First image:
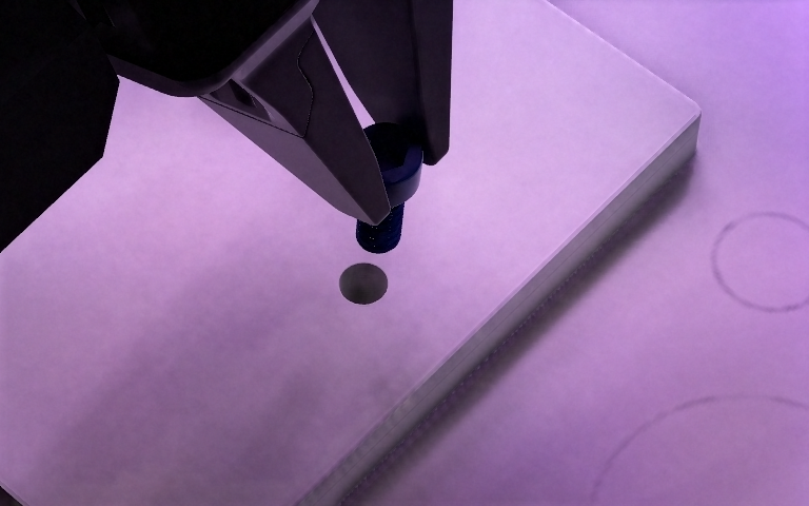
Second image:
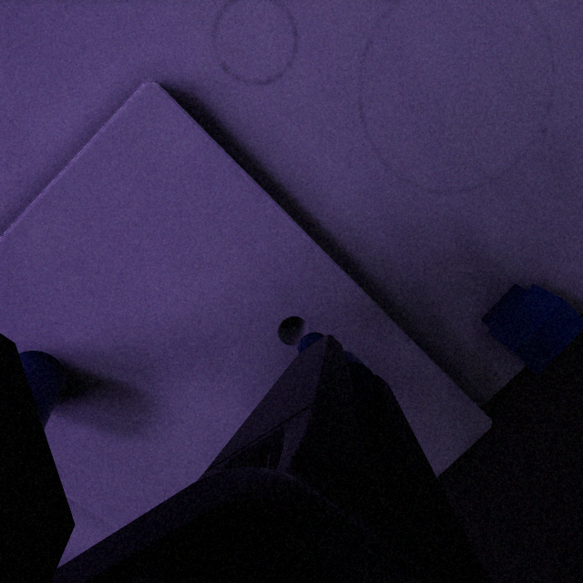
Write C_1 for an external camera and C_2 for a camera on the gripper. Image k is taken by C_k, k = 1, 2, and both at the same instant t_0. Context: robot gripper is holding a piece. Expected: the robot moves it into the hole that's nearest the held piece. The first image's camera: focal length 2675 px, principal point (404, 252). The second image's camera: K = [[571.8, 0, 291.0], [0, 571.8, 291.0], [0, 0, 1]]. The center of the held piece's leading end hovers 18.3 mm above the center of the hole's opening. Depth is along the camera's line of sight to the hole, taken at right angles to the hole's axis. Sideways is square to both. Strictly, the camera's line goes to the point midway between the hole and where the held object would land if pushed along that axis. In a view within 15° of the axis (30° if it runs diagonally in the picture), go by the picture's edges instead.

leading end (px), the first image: (378, 235)
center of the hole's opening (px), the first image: (363, 283)
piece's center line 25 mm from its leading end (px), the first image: (387, 162)
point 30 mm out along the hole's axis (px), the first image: (360, 191)
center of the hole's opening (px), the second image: (293, 331)
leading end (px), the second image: (312, 346)
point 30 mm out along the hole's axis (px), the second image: (316, 376)
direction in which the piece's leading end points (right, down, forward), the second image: [-0.24, -0.23, 0.94]
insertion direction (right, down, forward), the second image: [-0.18, -0.30, 0.94]
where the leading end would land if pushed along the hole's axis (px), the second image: (299, 321)
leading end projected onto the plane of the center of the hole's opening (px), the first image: (379, 289)

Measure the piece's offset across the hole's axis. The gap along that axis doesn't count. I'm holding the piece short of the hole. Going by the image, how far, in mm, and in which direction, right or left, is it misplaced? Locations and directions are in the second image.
2.7 mm, right

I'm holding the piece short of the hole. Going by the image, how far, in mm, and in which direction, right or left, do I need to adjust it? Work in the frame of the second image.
2.7 mm, left

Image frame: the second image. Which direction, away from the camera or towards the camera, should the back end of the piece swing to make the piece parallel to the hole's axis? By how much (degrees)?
away, 2°

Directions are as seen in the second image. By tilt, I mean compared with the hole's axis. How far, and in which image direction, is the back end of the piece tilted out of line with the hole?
5° to the right

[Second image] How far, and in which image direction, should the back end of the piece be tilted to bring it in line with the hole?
5° to the left

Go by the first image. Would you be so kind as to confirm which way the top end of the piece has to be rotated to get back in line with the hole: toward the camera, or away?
Away

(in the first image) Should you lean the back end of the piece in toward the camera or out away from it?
away
